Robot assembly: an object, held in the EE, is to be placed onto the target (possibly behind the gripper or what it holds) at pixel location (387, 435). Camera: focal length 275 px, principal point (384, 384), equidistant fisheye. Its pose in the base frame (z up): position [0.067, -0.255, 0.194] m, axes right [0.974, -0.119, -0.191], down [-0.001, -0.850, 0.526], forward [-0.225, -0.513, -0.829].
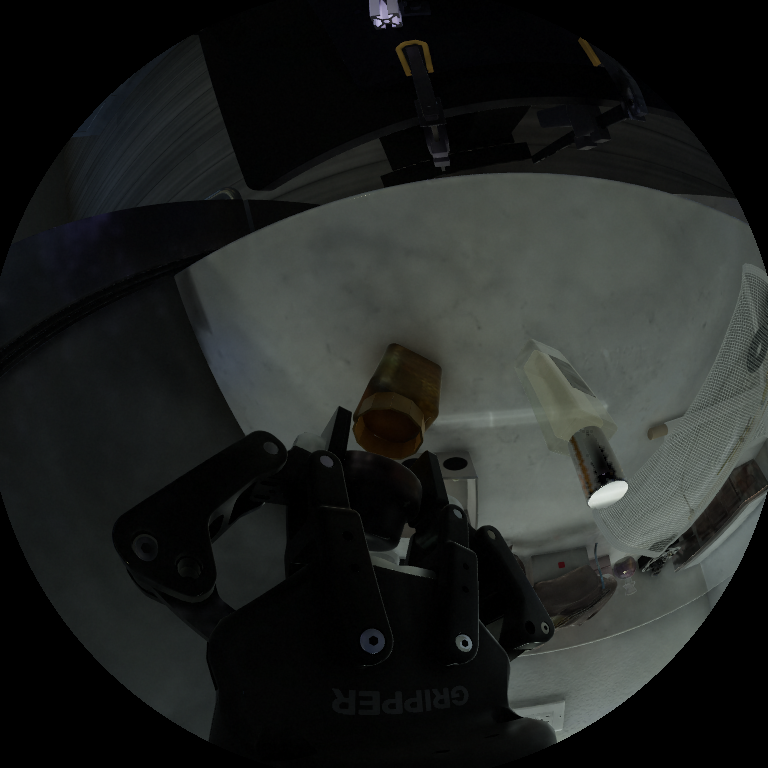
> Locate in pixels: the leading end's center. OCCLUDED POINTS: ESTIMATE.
(373, 477)

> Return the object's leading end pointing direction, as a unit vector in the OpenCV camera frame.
[0.22, -0.61, 0.76]

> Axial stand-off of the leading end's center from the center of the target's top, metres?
0.0295 m

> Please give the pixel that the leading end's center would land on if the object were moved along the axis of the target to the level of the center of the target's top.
(385, 435)

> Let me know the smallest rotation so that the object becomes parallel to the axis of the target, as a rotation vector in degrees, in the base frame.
[-6, 2, 0]

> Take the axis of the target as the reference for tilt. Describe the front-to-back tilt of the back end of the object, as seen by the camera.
Leaning away from the camera

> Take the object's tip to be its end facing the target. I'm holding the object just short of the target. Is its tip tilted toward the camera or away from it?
Toward the camera.

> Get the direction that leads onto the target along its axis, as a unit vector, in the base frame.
[0.00, 0.00, -1.00]

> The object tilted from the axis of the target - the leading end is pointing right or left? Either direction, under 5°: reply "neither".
neither

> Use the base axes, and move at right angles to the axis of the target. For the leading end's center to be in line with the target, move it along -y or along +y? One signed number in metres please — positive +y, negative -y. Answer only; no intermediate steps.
-0.0001

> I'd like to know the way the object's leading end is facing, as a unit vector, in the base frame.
[0.04, 0.10, -0.99]

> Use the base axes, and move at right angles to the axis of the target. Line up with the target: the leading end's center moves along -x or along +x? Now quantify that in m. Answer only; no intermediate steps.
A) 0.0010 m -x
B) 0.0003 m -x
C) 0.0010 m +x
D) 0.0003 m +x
C

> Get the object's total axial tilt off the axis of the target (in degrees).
7°

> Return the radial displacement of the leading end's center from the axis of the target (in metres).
0.0010 m
